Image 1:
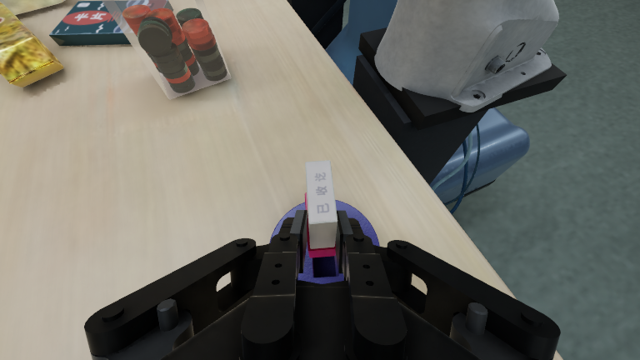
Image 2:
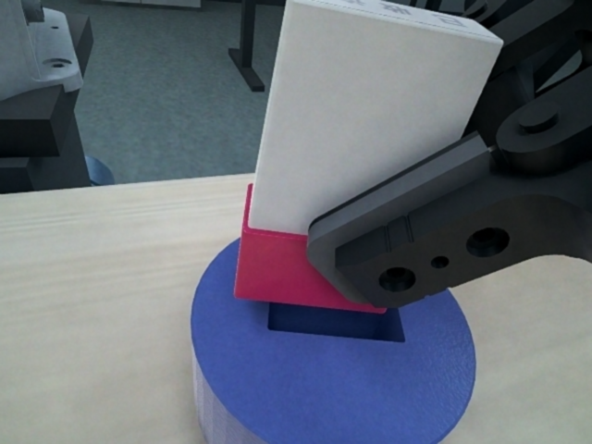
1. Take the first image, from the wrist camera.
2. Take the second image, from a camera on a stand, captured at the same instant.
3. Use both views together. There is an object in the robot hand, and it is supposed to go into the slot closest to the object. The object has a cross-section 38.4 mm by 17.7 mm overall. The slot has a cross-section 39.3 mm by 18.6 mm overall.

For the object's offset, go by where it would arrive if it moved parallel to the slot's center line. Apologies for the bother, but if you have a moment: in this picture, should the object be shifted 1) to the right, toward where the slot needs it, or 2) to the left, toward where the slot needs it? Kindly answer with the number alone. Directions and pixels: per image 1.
1
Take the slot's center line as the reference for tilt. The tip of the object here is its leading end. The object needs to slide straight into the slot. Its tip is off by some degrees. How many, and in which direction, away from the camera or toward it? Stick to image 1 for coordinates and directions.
2.1 degrees, away from the camera.
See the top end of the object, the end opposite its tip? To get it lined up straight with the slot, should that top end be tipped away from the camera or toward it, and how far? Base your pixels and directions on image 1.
Away from the camera, 2.1 degrees.
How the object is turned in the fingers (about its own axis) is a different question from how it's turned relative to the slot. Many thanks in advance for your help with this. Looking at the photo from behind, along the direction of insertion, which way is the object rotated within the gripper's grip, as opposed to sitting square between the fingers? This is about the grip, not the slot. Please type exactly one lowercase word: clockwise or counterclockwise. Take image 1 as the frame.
counterclockwise
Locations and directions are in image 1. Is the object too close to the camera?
No.
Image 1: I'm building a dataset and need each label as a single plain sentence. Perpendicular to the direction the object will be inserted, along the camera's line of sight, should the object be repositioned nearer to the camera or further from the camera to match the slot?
It should be repositioned nearer to the camera.
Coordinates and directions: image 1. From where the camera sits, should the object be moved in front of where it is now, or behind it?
in front
